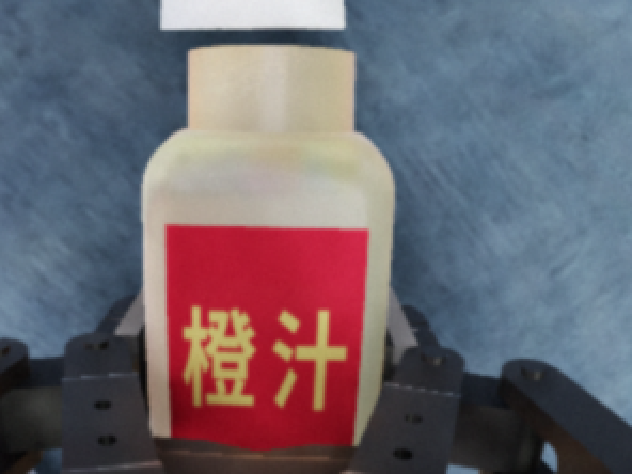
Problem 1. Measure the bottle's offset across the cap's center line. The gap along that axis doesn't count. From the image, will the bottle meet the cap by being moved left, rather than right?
Yes
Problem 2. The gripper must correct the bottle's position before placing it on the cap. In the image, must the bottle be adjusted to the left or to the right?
To the left
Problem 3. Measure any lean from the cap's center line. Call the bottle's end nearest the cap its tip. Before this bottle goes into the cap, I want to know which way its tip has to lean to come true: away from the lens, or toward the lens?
Toward the lens
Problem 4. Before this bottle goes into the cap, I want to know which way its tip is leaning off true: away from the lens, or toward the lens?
Away from the lens
